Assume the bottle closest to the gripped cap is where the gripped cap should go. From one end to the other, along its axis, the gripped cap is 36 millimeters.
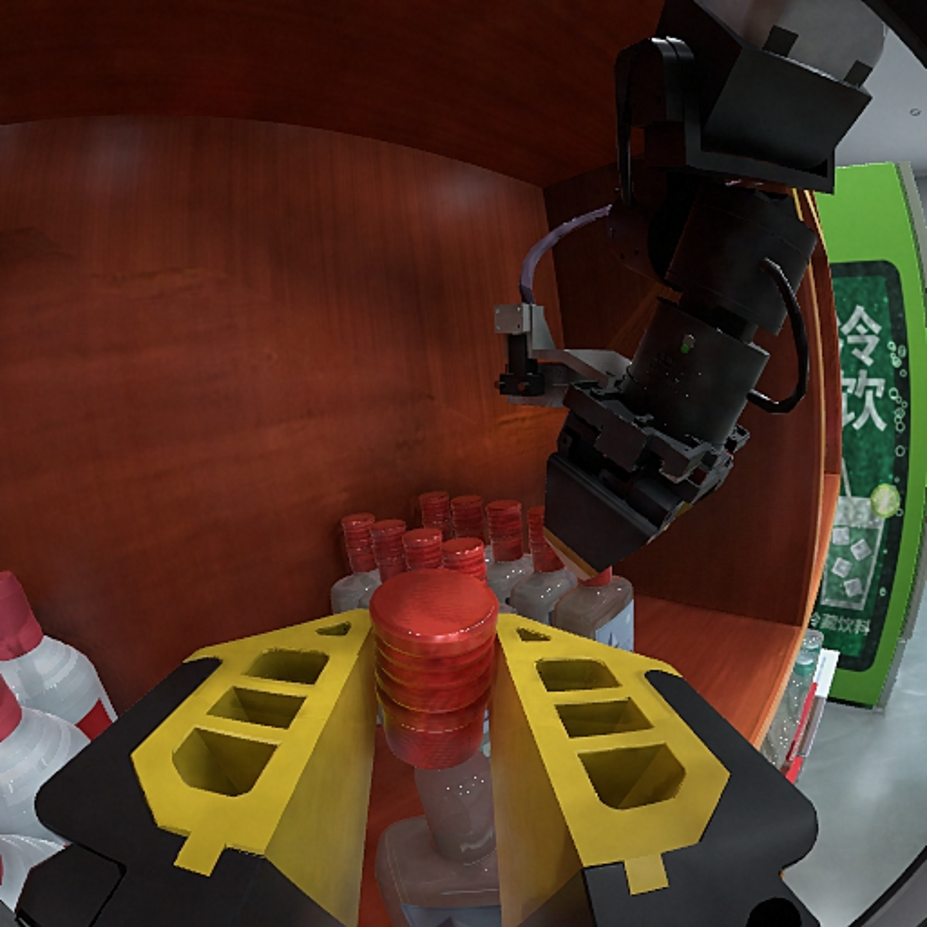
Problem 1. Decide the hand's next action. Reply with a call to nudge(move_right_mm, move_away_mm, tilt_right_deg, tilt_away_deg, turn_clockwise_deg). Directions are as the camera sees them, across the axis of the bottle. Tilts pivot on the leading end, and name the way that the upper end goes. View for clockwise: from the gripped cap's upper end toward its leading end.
nudge(2.3, 4.1, -7, 9, 0)
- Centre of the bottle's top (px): (451, 769)
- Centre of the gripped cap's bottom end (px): (434, 733)
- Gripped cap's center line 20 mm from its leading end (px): (433, 668)
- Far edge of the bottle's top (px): (446, 744)
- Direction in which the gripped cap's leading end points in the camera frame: [-0.03, 0.95, 0.30]
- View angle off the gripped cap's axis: 39 degrees
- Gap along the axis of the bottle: 16.8 mm
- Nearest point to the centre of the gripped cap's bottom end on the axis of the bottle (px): (442, 720)
